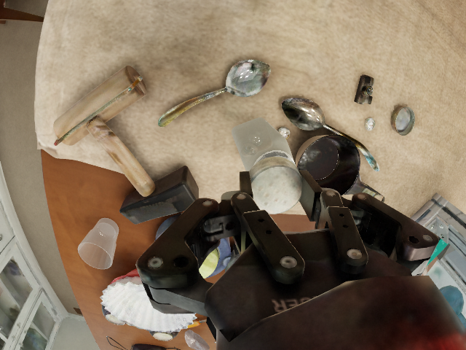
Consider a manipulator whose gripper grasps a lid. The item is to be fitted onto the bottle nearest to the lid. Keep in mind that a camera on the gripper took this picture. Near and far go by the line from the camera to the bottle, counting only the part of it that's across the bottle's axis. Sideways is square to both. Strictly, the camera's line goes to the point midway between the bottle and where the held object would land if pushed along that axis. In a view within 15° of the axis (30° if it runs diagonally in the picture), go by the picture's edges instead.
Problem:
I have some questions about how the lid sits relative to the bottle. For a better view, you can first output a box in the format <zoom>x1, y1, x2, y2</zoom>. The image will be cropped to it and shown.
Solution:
<zoom>230, 110, 330, 210</zoom>
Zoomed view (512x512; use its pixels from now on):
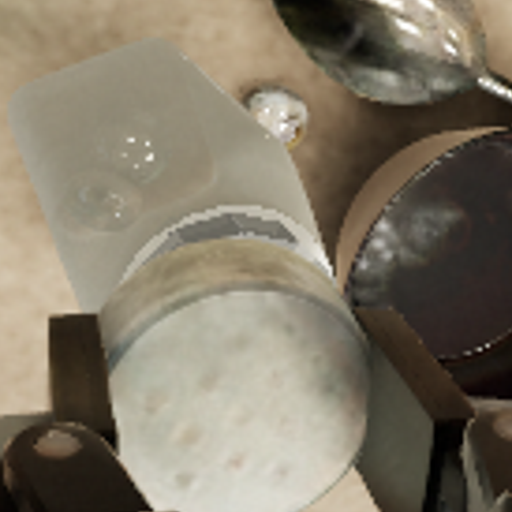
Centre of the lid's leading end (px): [218, 361]
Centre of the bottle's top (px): [239, 338]
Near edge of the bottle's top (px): [189, 250]
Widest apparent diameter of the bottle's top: 222 px
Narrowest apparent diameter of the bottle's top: 190 px
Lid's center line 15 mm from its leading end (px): [237, 416]
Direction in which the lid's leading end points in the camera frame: [-0.02, -0.48, 0.88]
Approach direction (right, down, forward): [-0.10, -0.44, 0.89]
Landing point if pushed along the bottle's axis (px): [200, 329]
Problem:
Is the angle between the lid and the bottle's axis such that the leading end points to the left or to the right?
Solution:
Right
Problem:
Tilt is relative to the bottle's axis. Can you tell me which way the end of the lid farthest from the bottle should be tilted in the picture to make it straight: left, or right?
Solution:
Right
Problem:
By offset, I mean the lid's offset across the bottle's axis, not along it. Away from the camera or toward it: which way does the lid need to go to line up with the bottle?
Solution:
away
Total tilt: 5.0 deg
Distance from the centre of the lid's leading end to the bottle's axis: 6.7 mm
